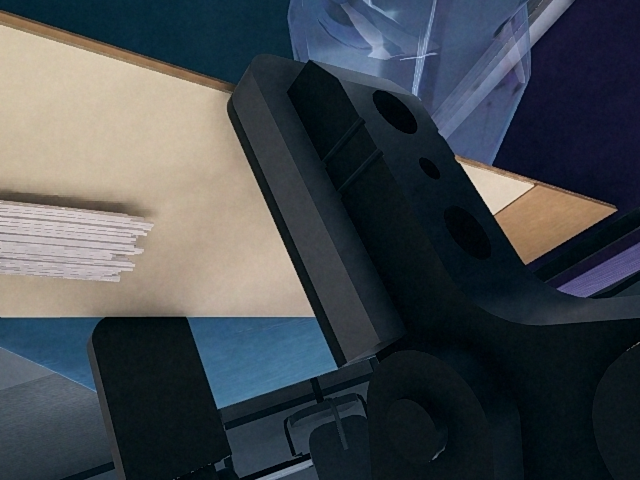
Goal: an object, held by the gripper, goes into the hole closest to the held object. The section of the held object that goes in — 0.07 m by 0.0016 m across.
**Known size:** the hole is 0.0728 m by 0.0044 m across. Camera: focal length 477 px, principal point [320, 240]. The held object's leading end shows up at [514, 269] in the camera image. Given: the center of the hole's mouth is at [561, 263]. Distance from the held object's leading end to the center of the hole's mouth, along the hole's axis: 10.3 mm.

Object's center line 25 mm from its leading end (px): [467, 264]
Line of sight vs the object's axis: 30°
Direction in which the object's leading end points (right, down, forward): [0.79, 0.10, 0.61]
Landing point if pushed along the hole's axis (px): [533, 267]
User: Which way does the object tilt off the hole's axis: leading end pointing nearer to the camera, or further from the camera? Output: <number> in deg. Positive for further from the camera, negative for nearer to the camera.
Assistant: +7
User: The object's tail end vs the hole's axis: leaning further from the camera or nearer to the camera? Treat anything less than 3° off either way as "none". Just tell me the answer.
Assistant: Nearer
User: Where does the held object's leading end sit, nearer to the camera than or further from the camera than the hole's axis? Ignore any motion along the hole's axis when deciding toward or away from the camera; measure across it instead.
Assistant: Further
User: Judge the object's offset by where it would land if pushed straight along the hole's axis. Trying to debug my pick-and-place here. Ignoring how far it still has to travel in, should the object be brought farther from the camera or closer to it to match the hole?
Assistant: Closer
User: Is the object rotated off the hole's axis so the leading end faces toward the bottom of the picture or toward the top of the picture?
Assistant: Down
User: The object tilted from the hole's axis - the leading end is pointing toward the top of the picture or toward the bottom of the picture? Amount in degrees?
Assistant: 8° down
